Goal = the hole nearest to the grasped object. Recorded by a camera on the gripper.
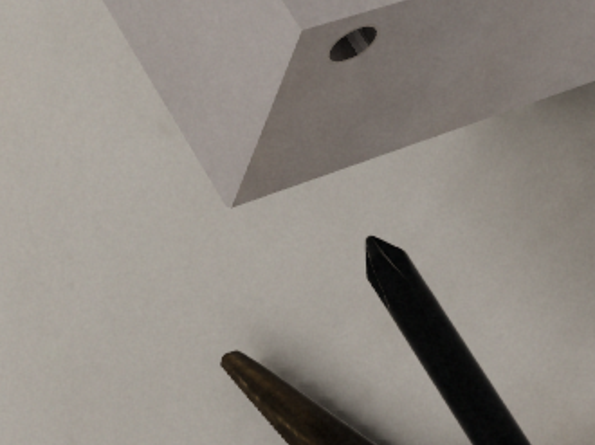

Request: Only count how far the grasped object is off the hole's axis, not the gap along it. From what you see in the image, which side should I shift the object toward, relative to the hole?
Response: The right
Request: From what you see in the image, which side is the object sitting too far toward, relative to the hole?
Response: The left
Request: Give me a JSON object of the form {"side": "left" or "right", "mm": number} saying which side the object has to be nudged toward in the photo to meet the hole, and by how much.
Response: {"side": "right", "mm": 8.8}
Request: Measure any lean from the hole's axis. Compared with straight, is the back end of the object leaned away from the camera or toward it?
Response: Toward the camera
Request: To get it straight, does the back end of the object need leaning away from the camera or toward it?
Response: Away from the camera
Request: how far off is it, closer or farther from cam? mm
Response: farther, 2.7 mm
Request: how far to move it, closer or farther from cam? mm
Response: closer, 2.7 mm
